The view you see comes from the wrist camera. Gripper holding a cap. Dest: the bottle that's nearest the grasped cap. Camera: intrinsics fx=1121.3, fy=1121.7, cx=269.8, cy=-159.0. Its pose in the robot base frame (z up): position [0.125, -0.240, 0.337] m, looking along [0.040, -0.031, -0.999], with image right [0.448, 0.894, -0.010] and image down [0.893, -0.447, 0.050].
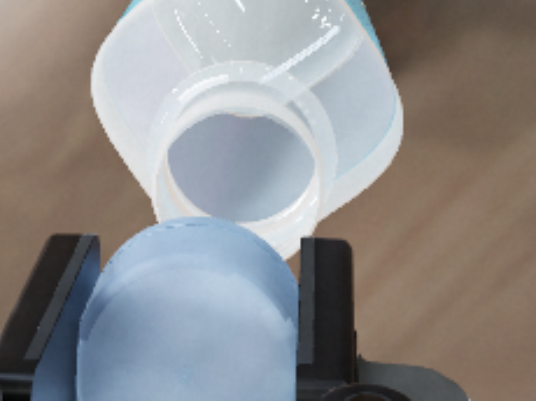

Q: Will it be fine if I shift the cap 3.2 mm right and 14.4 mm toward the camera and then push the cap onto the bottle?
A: No. Tilt the cap's tail end 4° away from the camera, pivoting on its leading end. Then make that move, and slide it straight on.
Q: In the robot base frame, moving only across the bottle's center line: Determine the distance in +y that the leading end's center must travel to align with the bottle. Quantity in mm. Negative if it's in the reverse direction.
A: 10.8
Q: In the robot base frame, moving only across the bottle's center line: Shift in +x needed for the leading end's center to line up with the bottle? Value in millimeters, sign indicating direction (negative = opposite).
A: -10.1
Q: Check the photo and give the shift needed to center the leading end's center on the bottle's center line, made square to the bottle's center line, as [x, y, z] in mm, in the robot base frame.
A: [-10.1, 10.8, 0.0]
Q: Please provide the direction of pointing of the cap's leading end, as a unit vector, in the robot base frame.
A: [0.07, -0.02, -1.00]
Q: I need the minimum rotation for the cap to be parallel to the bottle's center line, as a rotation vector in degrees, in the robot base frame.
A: [1, 4, 0]
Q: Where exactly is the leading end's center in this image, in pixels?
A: (197, 324)
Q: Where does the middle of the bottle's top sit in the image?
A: (237, 191)
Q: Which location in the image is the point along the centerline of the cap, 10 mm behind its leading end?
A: (190, 355)
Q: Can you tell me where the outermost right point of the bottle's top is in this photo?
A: (324, 202)
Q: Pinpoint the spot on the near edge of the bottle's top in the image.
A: (249, 105)
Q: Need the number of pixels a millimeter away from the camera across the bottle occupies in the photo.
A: 6.4
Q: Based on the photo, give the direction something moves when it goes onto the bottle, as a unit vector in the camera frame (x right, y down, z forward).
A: [0.01, -0.05, 1.00]
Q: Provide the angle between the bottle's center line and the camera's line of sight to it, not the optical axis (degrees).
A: 20
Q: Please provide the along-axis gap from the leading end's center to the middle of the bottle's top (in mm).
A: 14.7
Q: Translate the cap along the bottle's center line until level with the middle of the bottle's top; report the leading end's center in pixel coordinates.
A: (204, 278)
